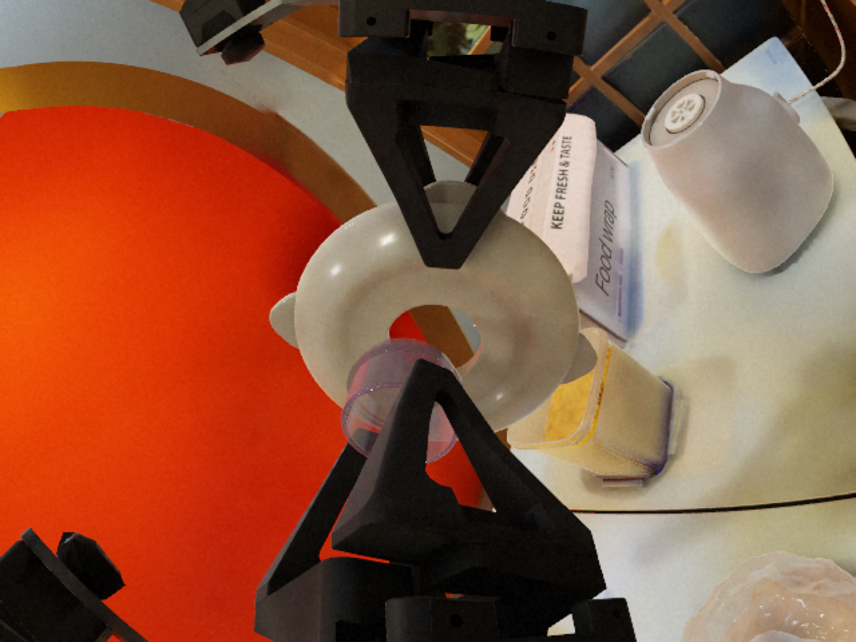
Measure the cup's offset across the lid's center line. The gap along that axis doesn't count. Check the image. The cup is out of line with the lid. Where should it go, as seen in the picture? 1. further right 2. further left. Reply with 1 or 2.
1
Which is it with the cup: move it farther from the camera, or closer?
Move it farther from the camera, 4 mm.
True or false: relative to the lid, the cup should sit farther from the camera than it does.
True
